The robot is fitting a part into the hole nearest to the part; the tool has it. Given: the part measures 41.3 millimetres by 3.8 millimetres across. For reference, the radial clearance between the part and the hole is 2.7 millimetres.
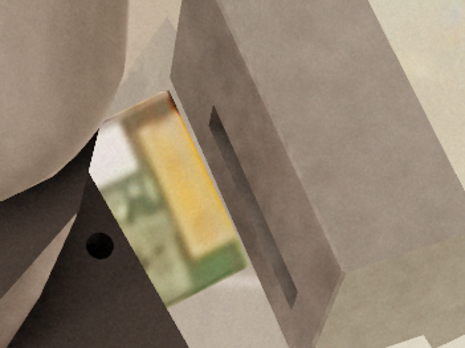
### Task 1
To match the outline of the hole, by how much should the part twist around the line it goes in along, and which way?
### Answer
Anticlockwise, 32°.
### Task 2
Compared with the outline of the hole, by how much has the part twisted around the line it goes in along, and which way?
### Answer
Clockwise, 32°.
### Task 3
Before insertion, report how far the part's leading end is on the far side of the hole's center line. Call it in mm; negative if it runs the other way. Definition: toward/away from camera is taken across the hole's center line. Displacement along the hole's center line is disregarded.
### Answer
4.1
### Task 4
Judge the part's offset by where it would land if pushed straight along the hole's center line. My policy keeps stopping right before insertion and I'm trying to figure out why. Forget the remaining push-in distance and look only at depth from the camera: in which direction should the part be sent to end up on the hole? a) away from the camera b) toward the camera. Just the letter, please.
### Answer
b
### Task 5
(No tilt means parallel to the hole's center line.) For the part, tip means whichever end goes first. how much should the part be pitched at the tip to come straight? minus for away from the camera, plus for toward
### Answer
+3°
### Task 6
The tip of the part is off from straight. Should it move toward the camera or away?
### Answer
toward
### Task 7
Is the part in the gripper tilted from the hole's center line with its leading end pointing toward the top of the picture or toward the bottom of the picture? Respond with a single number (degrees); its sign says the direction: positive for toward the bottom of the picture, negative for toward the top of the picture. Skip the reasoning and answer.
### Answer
-10
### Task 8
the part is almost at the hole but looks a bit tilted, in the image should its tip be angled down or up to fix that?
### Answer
its tip should be angled down.
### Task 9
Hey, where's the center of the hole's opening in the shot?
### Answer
[251, 205]
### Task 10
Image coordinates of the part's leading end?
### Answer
[208, 178]
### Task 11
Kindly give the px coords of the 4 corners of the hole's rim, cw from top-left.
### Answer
[213, 103], [298, 292], [291, 310], [208, 125]
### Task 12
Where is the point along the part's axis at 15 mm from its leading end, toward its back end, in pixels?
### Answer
[148, 208]
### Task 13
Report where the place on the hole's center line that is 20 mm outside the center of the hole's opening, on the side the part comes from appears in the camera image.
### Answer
[162, 233]
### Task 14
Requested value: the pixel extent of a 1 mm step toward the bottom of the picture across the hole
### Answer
4.8
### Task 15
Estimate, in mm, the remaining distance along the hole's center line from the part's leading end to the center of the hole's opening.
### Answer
6.0 mm
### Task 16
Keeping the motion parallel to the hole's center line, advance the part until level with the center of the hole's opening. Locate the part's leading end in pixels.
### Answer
[235, 170]
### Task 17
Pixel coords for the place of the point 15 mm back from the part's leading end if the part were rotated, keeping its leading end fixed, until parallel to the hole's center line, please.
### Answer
[142, 197]
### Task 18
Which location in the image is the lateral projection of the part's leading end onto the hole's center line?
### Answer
[225, 214]
